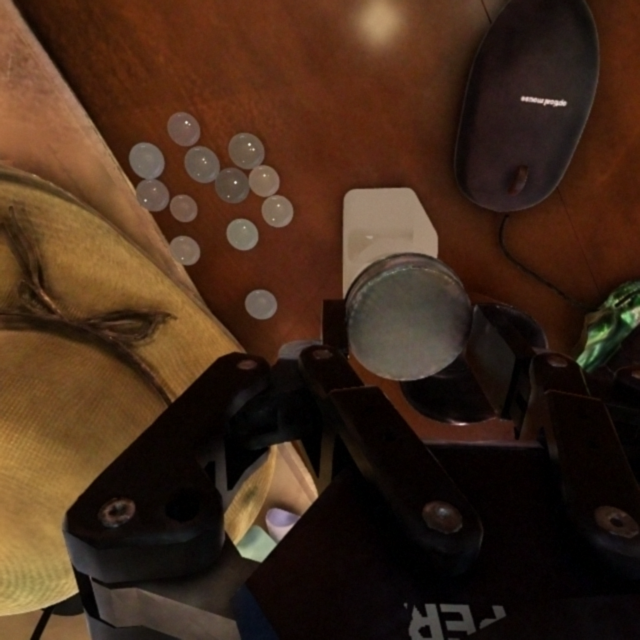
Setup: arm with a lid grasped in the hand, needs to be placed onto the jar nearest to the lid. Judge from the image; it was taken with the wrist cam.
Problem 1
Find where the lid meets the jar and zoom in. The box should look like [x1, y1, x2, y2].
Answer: [290, 160, 520, 390]
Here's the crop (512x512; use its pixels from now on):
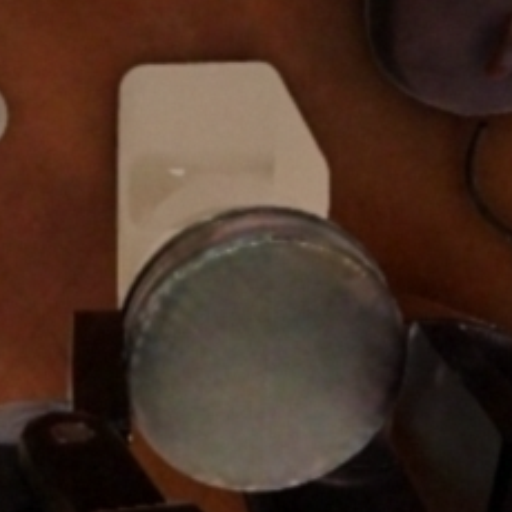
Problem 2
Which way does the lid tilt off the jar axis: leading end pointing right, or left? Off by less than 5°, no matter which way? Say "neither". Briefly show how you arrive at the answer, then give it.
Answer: Leading end at x=252, y=339
10 mm back along its center line: x=264, y=367
If it were straight, that would be at x=260, y=370
The difference has a component of 4.3 px right
At about 6.79 px/mm, that's 4.3 / 6.79 = 0.6 mm
Its tail end leans asin(0.6 / 10) = 3° that way, so its leading end points left
=> neither
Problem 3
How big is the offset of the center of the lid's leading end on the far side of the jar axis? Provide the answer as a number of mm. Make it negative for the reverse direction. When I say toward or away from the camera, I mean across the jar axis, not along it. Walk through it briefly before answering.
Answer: Leading end at x=252, y=339, jar at x=231, y=300
Gap along the axis ≈ 31.7 mm
Pushed straight on, it lands at x=233, y=258
Its miss has a component of 41.1 px towards the camera
Scale that way ≈ 4.88 px/mm
Offset = 41.1 / 4.88 = 8.4 mm
=> -8.4
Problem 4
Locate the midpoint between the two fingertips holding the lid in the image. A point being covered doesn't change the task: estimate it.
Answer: x=254, y=365
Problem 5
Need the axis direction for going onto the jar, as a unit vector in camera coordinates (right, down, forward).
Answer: [0.04, -0.48, 0.88]
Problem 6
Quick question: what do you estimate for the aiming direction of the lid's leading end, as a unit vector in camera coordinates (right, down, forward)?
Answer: [-0.01, -0.43, 0.90]
